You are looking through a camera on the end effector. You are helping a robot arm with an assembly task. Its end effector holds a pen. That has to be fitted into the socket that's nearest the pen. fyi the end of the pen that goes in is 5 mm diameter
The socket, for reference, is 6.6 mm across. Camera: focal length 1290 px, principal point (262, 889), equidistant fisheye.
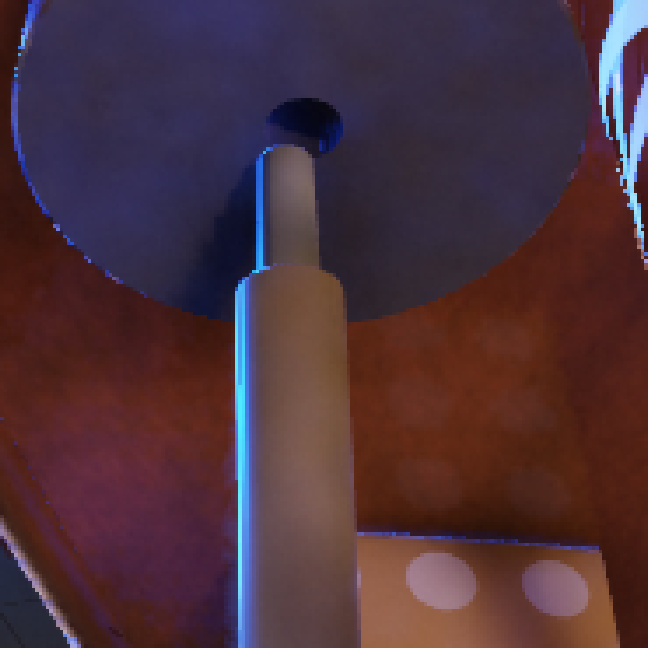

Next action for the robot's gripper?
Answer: Swing the pen's back end 15.0° toward the camera, pivoting on its leading end. Shift the pen 2 mm right and 3 mm toward the camera. Then slide it straight in.
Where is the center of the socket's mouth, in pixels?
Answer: (304, 129)
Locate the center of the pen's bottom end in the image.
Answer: (285, 159)
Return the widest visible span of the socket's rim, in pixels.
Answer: 79 px
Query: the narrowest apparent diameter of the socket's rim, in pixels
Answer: 61 px
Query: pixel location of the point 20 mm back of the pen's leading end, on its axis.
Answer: (291, 350)
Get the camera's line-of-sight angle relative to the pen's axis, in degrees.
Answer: 50.5°
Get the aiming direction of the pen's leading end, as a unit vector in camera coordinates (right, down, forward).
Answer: [-0.02, -0.99, 0.12]
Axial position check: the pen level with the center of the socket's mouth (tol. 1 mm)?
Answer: Yes
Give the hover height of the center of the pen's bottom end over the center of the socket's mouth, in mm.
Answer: 1 mm
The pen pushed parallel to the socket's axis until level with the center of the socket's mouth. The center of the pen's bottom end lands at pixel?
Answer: (284, 153)
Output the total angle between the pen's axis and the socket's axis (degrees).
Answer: 15.1°
